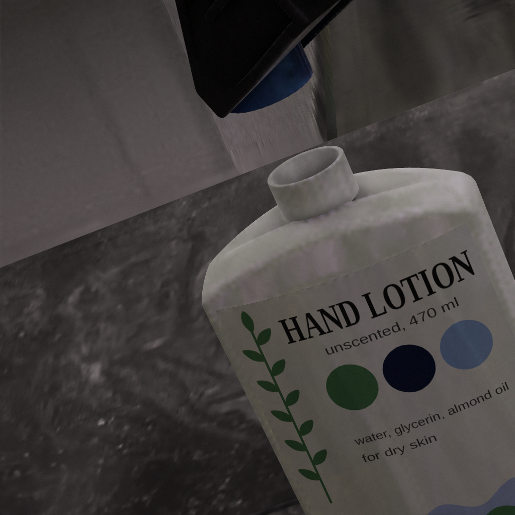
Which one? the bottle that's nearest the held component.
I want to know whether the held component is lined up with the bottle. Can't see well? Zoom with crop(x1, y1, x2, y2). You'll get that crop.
crop(160, 30, 380, 250)
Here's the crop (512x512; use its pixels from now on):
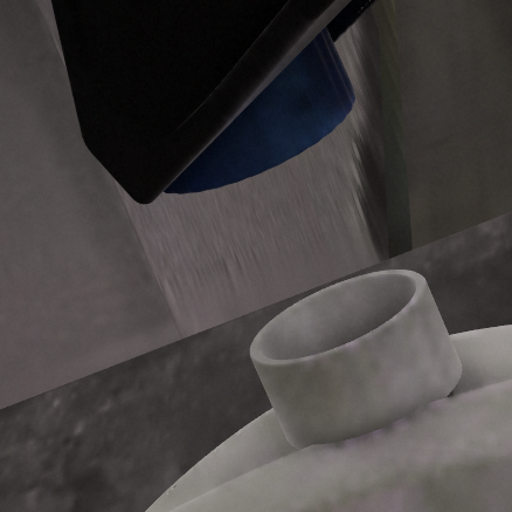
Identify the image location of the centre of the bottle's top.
[336, 315]
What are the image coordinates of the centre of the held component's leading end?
[254, 141]
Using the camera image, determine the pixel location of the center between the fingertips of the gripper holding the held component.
[178, 116]
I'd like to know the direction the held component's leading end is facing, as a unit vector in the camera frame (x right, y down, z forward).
[0.39, 0.85, 0.36]
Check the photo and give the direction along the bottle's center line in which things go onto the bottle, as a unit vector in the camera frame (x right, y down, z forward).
[0.38, 0.85, 0.36]
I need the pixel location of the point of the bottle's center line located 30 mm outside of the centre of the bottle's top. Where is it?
[253, 123]
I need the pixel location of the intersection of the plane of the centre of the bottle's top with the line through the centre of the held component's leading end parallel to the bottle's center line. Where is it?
[337, 333]
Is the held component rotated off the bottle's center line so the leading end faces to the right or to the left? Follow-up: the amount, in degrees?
0°
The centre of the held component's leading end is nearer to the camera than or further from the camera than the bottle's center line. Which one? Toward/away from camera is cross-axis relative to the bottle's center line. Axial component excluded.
Nearer
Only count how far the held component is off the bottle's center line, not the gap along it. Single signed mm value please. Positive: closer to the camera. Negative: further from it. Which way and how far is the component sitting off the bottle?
7
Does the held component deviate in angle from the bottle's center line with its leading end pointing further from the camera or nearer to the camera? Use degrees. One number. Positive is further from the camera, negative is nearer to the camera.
0
